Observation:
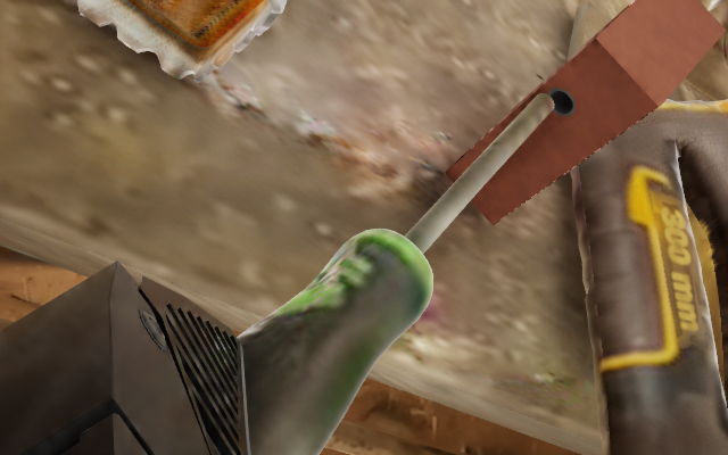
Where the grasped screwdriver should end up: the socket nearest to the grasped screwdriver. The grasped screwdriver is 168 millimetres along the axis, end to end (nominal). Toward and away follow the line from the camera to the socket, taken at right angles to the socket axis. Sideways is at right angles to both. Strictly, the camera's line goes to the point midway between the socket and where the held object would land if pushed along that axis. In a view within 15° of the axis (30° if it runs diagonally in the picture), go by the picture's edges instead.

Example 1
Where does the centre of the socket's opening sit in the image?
(561, 102)

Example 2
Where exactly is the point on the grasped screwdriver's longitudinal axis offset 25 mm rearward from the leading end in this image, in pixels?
(498, 149)

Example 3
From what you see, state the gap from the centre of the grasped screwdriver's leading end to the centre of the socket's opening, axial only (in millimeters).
2

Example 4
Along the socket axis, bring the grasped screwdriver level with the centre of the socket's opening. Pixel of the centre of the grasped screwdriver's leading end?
(549, 98)

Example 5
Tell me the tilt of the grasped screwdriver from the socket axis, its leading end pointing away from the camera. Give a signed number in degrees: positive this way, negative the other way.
0.9

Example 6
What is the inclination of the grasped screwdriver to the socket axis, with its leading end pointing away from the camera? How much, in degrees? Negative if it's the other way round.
0.9

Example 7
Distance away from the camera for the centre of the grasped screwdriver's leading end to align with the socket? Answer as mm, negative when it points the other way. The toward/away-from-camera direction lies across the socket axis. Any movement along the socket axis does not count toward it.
-2

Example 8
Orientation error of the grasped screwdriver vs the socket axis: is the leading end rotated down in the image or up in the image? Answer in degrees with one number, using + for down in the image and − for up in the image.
-0.8

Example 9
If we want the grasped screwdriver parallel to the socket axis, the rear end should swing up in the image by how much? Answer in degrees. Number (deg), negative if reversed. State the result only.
0.8
